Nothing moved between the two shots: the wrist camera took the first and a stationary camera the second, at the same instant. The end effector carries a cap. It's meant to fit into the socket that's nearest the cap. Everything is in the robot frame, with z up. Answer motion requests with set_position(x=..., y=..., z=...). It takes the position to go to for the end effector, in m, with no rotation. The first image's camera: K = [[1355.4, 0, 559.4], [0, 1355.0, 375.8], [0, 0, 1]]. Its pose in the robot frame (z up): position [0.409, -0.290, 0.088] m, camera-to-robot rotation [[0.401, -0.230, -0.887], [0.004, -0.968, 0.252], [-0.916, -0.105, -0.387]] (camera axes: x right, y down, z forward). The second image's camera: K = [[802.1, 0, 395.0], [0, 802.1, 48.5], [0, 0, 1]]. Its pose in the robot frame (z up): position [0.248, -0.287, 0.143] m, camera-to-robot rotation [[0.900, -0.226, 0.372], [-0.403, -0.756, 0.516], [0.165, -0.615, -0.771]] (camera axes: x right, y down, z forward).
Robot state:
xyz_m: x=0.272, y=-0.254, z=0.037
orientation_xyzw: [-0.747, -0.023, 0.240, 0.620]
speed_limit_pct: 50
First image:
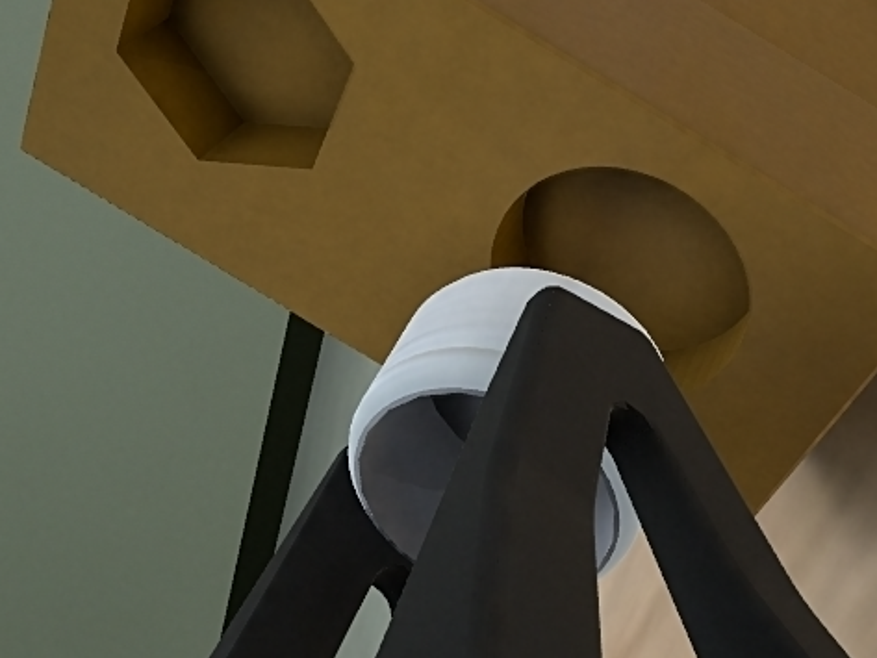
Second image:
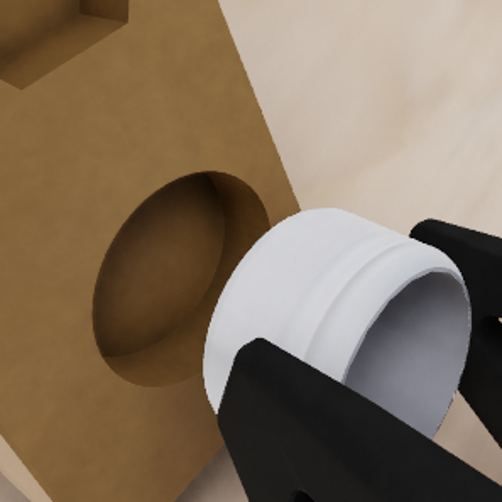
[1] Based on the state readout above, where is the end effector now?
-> x=0.272, y=-0.254, z=0.037
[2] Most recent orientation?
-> [-0.747, -0.023, 0.240, 0.620]
